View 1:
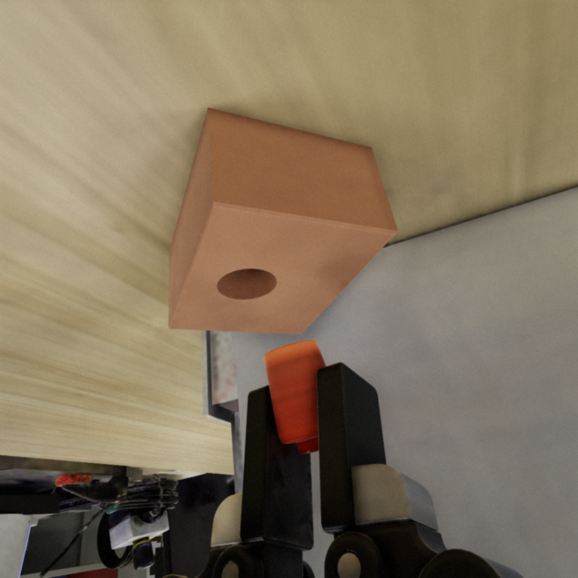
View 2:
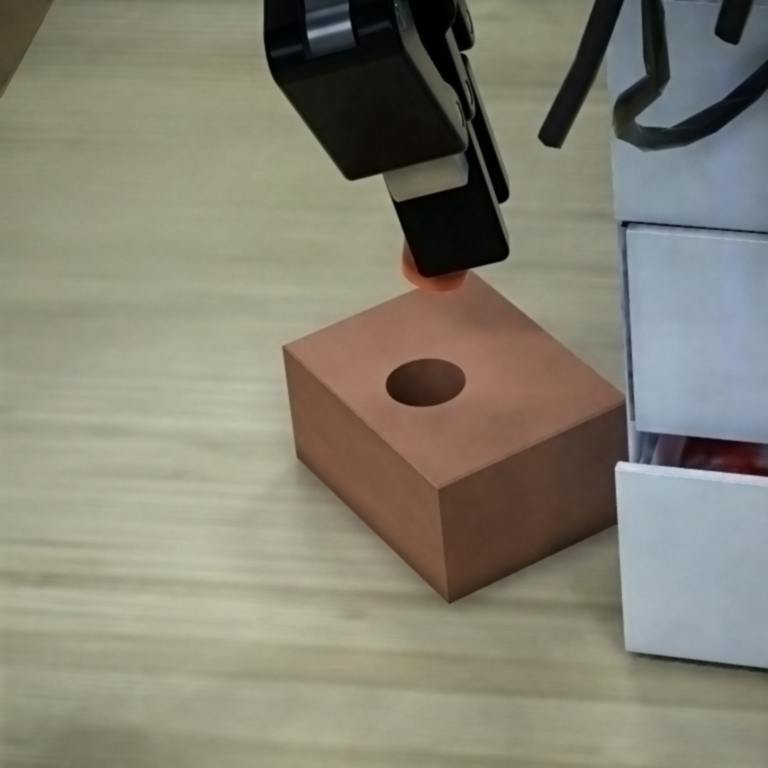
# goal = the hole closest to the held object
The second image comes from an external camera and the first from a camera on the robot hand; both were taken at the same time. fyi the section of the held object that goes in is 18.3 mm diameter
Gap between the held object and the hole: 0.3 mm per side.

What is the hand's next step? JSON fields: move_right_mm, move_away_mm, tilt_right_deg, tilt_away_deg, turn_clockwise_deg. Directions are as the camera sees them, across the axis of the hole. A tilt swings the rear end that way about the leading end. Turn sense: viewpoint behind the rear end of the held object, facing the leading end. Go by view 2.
{"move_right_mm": -4.3, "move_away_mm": -10.0, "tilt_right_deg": -15, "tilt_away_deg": 1, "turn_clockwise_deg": 0}
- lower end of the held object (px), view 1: [289, 348]
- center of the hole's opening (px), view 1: [247, 285]
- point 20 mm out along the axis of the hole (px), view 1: [252, 343]
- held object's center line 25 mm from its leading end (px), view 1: [315, 437]
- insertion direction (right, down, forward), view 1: [-0.13, -0.86, 0.49]
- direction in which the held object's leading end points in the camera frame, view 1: [-0.27, -0.92, 0.28]
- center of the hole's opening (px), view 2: [425, 382]
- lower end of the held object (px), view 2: [433, 272]
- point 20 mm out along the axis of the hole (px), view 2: [418, 313]
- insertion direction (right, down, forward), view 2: [0.09, 0.80, 0.59]
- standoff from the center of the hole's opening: 0.024 m
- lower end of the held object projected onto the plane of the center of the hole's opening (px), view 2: [441, 355]
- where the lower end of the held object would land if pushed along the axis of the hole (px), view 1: [279, 276]
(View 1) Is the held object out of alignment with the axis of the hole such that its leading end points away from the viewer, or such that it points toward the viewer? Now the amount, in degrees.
toward, 12°
